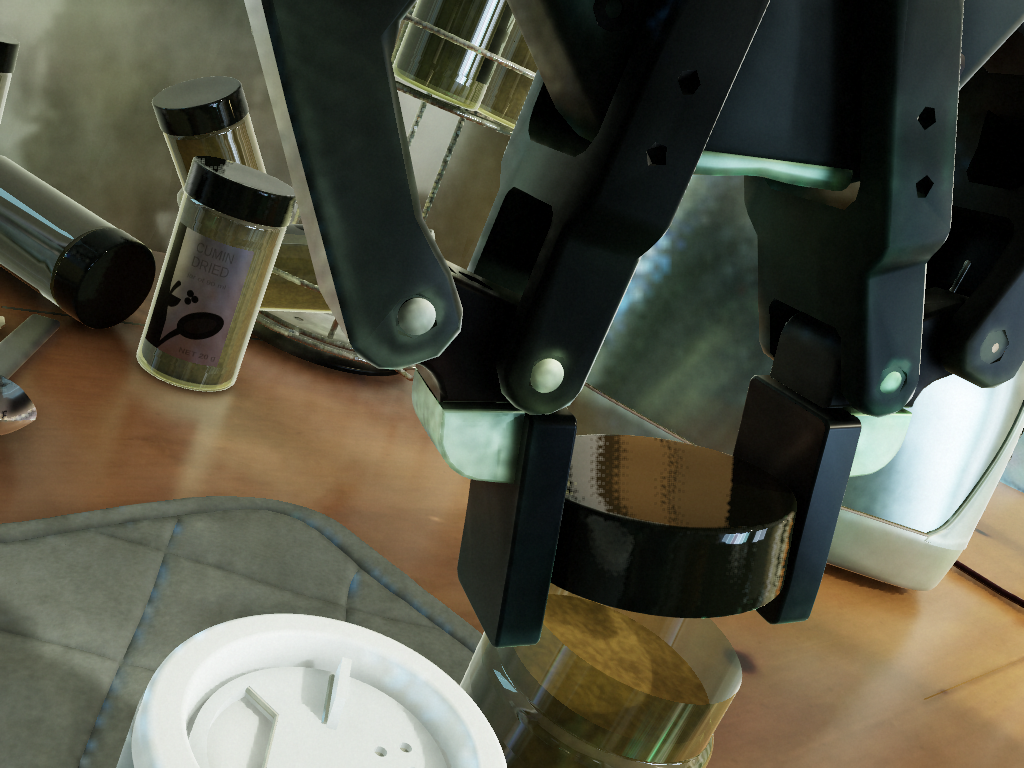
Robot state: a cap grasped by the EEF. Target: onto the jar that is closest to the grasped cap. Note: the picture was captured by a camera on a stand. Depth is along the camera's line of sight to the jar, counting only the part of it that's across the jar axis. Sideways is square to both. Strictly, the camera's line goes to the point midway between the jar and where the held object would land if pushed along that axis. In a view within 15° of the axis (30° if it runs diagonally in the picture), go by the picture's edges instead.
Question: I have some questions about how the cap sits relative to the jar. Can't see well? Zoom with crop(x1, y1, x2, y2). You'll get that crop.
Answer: crop(280, 208, 840, 768)
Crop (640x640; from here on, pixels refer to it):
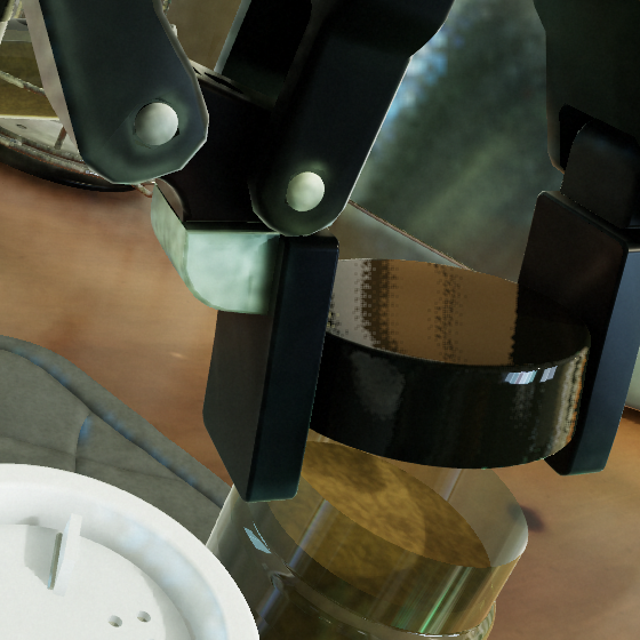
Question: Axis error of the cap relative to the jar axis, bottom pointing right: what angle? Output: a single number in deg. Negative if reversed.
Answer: 17
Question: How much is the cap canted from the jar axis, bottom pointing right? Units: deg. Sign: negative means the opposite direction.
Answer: 17
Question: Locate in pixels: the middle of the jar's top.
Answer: x=377, y=519
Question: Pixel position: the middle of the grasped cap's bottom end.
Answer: x=418, y=394
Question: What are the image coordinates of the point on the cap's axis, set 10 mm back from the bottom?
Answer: x=428, y=329
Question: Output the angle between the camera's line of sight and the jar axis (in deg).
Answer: 61 deg
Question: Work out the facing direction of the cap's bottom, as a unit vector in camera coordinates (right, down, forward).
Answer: [-0.10, 0.97, 0.24]
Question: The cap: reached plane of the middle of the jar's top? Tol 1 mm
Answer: no
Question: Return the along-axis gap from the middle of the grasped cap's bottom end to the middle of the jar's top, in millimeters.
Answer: 21 mm
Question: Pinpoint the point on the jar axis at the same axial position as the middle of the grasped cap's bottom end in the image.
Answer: x=436, y=404
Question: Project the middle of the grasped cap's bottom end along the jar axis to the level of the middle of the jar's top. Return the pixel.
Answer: x=360, y=508
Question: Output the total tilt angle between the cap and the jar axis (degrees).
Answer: 17 deg
